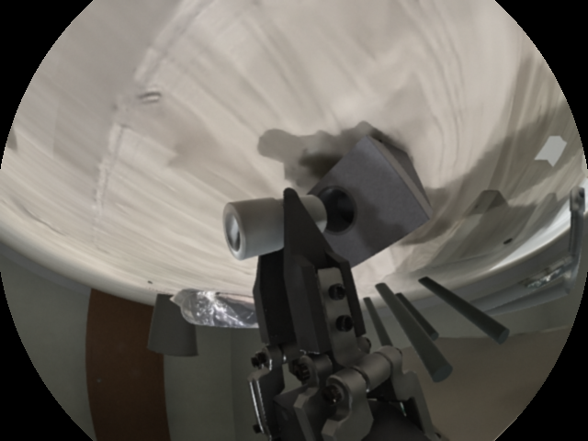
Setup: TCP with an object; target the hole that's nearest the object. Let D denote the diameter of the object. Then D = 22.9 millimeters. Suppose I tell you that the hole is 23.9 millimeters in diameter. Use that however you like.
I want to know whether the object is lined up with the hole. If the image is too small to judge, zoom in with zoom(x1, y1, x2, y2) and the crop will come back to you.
zoom(230, 120, 410, 300)
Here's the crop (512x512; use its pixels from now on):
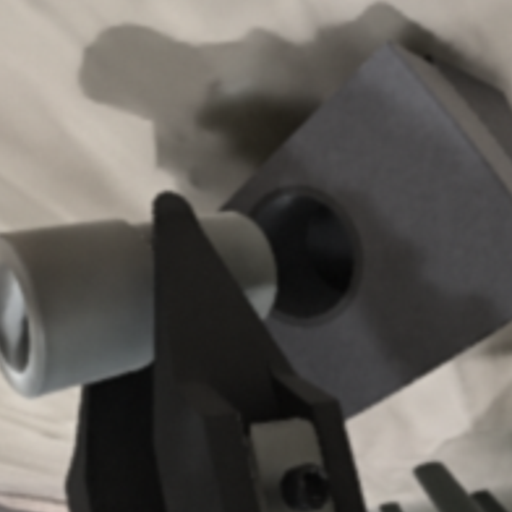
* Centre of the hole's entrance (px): [297, 257]
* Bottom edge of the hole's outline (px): [312, 317]
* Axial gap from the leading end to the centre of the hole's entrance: 15.9 mm
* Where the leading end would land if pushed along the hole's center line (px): [282, 258]
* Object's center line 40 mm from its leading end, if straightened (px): [46, 317]

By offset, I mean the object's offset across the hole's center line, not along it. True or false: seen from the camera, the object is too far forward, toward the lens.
False

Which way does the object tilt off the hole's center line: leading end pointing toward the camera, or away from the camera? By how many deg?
Toward, 11°

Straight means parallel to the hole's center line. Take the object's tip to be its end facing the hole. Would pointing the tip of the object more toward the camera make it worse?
Yes
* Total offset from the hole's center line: 3.4 mm
